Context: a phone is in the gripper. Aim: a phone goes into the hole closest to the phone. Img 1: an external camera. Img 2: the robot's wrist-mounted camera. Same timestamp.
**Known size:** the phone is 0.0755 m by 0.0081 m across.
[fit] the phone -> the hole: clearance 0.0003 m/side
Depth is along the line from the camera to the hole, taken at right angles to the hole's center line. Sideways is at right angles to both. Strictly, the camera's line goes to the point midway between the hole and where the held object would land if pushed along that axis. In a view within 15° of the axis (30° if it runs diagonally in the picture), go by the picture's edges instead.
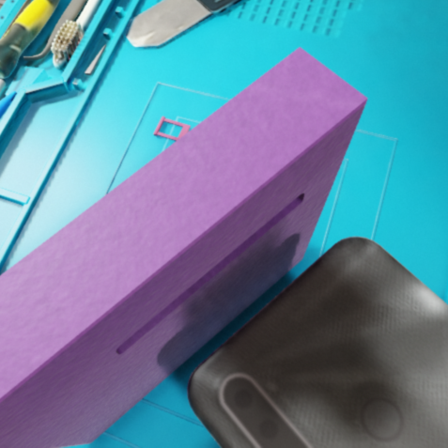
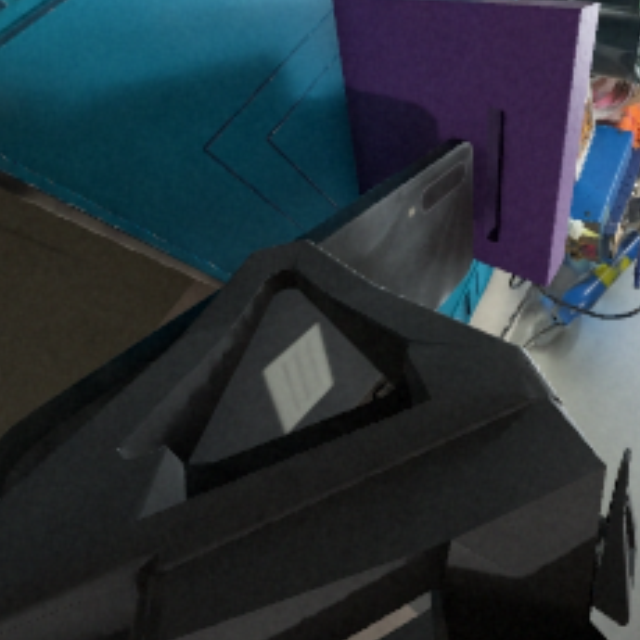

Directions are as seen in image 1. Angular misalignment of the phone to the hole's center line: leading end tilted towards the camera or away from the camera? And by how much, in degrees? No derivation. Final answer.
0°
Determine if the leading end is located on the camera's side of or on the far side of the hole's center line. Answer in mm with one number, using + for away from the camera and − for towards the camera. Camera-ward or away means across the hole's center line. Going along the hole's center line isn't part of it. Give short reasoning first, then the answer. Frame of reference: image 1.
Image 1: leading end at (268, 303), hole at (214, 271)
Image 2: leading end at (468, 204), hole at (494, 180)
Let g be the gap along the axis, d the offset away from image 1's camera, and s the offset to the right in image 1
s ≈ 5.3 mm
In image 1 it looks 18.3 mm out along the axis: 0.97 g + 0.25 d = 18.3
In image 2 it looks 0.1 mm across the axis (down is positive): -0.65 d + 0.76 s = 0.1
Solving: g = 17.3 mm, d = 6.0 mm
=> 6.0
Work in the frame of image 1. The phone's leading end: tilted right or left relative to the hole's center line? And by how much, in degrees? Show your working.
Leading end at (268, 303)
30 mm back along its center line: (342, 382)
If it were straight, that would be at (342, 382)
The difference has a component of 0.7 px right
At about 3.53 px/mm, that's 0.7 / 3.53 = 0.2 mm
Its back end leans asin(0.2 / 30) = 0° that way
=> 0°
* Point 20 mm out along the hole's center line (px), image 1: (259, 320)
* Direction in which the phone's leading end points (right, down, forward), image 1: [-0.63, -0.68, 0.37]
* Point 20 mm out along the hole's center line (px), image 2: (474, 198)
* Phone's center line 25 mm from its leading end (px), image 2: (439, 231)
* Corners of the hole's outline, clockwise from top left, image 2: (488, 106), (505, 109), (499, 244), (484, 239)
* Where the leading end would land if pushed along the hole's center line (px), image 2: (485, 189)
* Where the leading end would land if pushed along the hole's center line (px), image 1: (230, 263)
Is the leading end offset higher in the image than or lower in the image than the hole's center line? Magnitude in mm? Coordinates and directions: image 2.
0.1 mm lower
